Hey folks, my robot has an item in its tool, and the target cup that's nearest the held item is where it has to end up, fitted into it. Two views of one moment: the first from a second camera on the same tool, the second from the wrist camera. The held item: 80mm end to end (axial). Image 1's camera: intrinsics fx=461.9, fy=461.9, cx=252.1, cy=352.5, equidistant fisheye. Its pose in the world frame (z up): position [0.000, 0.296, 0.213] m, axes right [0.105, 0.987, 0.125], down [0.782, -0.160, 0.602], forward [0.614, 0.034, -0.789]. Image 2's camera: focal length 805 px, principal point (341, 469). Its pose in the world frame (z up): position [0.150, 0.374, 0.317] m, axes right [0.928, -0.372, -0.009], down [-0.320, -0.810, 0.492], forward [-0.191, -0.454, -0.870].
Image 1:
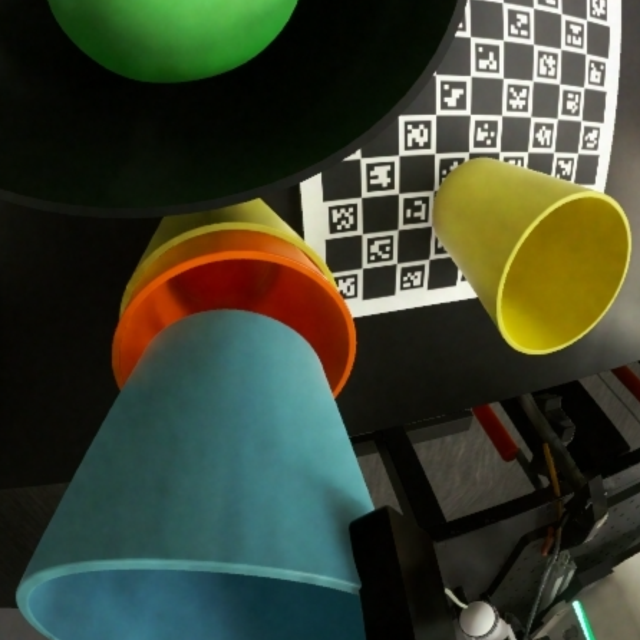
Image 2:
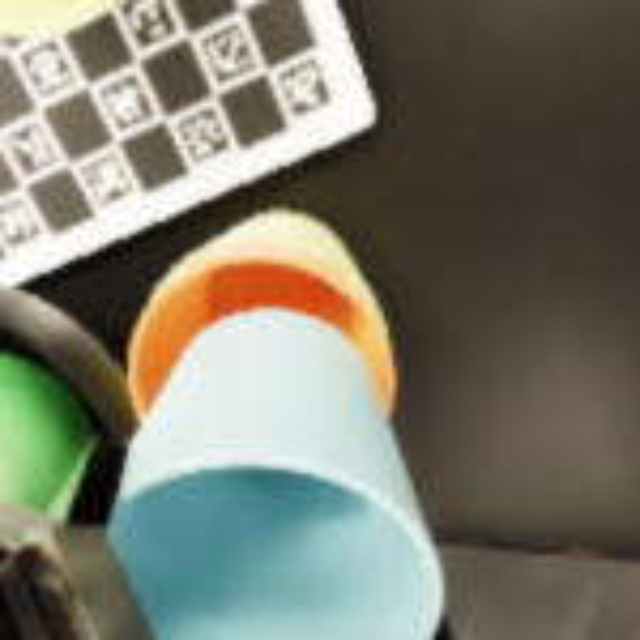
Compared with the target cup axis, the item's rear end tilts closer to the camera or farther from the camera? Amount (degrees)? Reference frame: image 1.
Closer, 1.5 deg

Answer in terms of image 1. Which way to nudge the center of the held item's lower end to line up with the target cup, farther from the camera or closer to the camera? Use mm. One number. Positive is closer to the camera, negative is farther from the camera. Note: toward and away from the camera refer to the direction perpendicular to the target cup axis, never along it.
4

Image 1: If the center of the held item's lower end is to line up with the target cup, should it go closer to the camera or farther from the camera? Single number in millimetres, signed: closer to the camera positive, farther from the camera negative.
4

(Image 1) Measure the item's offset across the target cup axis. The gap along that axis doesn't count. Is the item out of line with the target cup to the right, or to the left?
left

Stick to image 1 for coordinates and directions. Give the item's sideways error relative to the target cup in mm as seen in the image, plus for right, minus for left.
-3 mm

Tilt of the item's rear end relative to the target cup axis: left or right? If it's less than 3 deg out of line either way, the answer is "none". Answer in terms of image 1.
Left
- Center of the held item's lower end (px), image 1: (230, 386)
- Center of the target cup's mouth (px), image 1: (236, 365)
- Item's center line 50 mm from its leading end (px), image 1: (219, 525)
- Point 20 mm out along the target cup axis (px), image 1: (243, 409)
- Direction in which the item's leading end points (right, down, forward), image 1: [0.02, -0.60, 0.80]
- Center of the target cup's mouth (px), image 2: (261, 386)
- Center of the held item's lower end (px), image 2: (275, 398)
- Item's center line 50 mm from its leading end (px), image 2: (265, 511)
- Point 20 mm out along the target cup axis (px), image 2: (254, 415)
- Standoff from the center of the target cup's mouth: 6 mm
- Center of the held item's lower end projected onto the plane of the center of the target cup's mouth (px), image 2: (276, 390)
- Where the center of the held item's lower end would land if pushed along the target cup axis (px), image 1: (228, 375)
